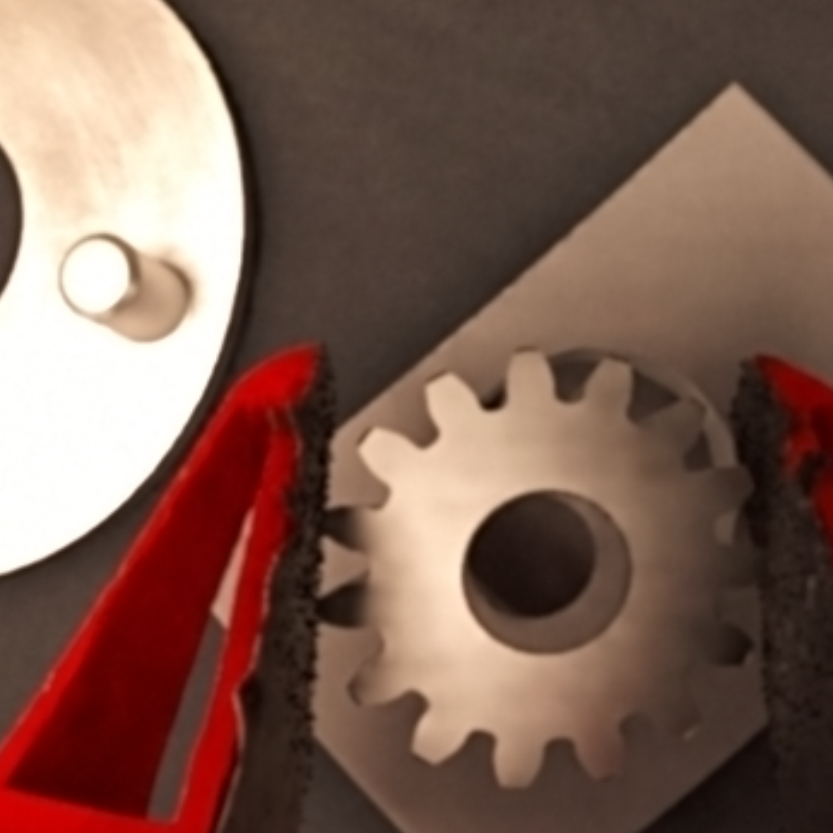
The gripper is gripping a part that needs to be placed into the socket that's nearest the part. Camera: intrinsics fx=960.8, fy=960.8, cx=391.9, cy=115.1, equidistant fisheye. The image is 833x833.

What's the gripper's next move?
Move the part 10.6 mm right and 6.6 mm up in the image. Then slide it straight in.
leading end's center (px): [531, 556]
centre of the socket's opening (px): [593, 494]
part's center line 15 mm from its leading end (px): [539, 565]
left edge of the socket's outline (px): [441, 499]
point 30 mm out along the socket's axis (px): [619, 497]
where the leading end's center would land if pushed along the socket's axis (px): [523, 540]
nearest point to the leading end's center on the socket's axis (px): [620, 497]
